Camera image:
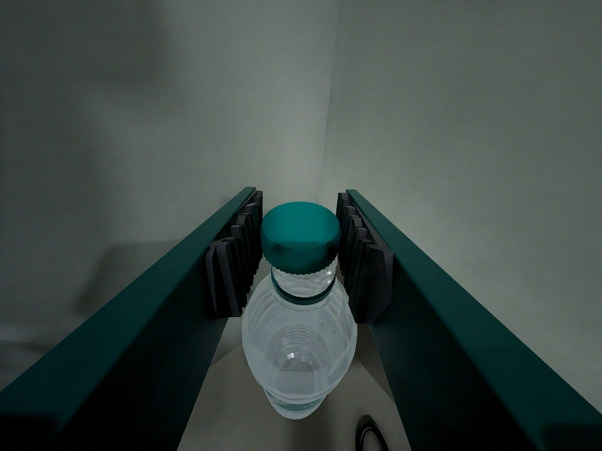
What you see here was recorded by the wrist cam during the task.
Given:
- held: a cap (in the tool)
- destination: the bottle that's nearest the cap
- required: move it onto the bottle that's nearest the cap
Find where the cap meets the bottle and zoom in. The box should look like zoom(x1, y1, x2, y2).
zoom(220, 180, 350, 310)
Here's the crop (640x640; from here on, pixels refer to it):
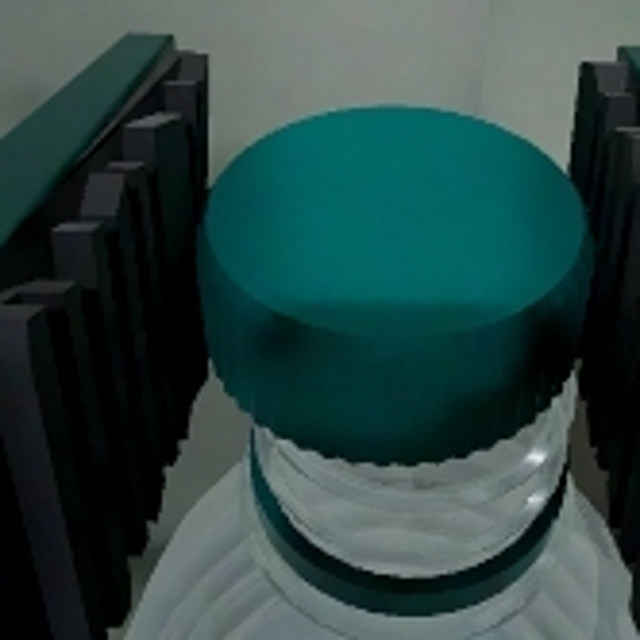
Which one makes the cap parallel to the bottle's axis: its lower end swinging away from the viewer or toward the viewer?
away
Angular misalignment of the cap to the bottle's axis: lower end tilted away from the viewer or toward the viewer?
toward
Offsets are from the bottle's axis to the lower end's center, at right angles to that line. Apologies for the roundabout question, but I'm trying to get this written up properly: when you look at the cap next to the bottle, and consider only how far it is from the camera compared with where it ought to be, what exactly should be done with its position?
Move it closer to the camera
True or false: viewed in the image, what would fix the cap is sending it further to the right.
True
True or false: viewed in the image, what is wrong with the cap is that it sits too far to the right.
False
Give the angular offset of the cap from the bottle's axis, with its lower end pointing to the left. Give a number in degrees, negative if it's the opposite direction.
-1
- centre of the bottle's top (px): (414, 361)
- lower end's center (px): (393, 313)
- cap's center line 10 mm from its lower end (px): (395, 223)
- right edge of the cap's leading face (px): (579, 322)
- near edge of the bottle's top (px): (408, 508)
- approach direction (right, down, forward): [-0.03, 0.75, 0.66]
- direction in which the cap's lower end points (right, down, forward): [-0.02, 0.78, 0.62]
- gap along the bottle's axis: 2.9 mm
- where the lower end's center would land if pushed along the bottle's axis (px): (392, 336)
